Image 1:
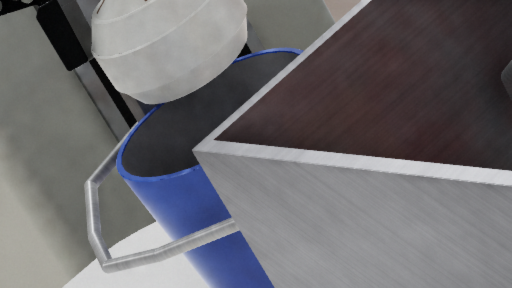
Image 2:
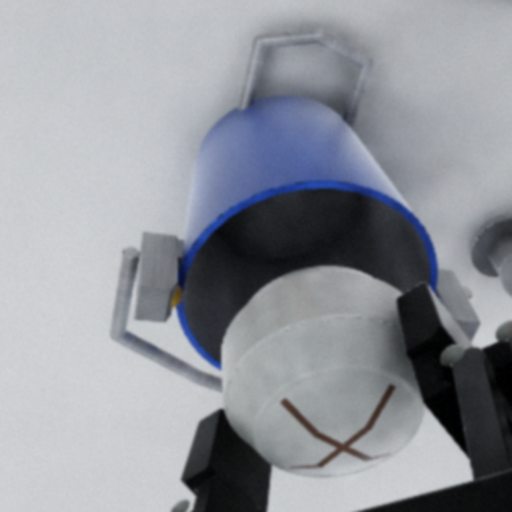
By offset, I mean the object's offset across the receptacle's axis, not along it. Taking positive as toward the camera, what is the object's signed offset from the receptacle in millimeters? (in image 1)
-2.0 mm

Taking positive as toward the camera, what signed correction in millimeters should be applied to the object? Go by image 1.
+2.0 mm

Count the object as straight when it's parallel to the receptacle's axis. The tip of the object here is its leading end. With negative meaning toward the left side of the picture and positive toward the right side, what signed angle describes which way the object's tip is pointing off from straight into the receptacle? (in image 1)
+2°

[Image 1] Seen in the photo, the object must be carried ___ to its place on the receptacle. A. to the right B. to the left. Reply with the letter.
B
